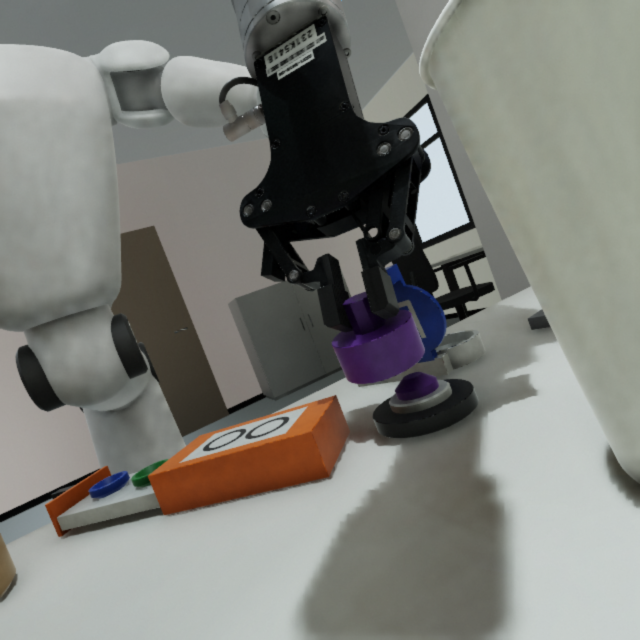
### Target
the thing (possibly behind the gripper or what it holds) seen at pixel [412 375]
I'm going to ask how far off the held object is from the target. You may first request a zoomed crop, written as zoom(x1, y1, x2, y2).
zoom(330, 260, 500, 430)
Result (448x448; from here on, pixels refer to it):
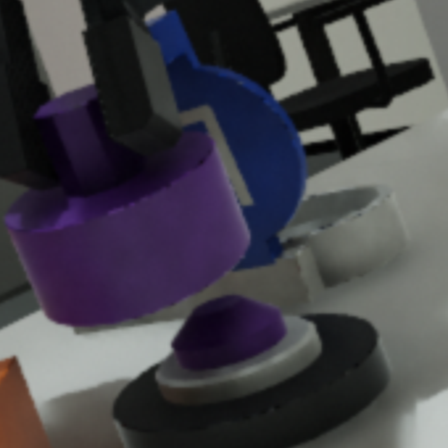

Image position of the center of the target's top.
(216, 304)

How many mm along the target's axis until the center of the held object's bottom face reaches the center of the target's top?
10.5 mm

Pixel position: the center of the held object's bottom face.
(144, 270)

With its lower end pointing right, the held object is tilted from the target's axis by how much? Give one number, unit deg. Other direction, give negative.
1.3

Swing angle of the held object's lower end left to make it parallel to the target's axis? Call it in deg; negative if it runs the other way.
1.3

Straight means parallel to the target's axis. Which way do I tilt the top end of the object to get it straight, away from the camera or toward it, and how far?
Away from the camera, 9.2 degrees

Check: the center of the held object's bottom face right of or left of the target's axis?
left

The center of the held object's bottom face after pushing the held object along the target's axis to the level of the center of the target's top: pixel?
(165, 326)

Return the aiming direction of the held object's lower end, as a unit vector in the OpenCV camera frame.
[0.39, 0.90, 0.21]
